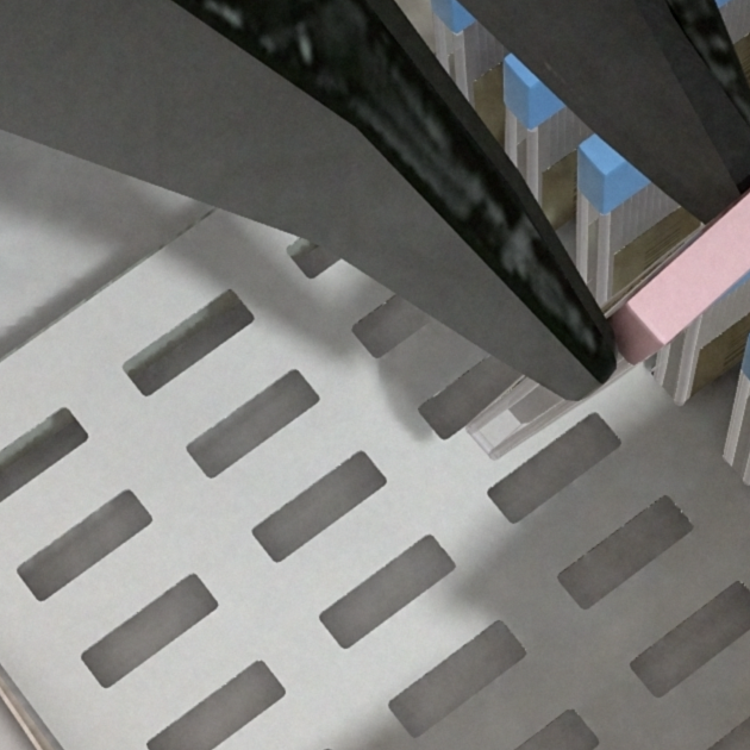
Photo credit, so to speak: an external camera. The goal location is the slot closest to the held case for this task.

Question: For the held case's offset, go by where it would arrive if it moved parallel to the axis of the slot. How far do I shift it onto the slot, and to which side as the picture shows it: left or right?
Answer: 2.4 mm to the right

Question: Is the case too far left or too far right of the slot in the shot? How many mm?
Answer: Left, 2.4 mm

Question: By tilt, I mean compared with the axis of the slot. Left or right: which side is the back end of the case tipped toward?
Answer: Right

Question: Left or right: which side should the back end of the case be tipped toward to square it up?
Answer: Left

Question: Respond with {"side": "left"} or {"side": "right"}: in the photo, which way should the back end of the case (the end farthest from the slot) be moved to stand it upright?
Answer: {"side": "left"}

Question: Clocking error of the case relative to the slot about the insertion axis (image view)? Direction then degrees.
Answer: CCW 6 deg

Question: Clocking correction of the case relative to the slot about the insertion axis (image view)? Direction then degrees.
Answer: CW 6 deg

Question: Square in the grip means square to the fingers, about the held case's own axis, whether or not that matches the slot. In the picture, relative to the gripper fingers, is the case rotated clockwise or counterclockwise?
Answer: It's rotated clockwise.

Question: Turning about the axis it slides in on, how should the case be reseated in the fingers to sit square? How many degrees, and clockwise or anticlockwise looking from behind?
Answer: 7 degrees anticlockwise

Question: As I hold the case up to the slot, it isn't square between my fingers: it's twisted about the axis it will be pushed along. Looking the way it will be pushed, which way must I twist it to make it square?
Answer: Counterclockwise

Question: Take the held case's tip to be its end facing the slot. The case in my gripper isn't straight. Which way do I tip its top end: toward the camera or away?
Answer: Away from the camera.

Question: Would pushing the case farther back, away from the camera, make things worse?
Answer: No

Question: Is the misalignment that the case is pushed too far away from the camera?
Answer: No
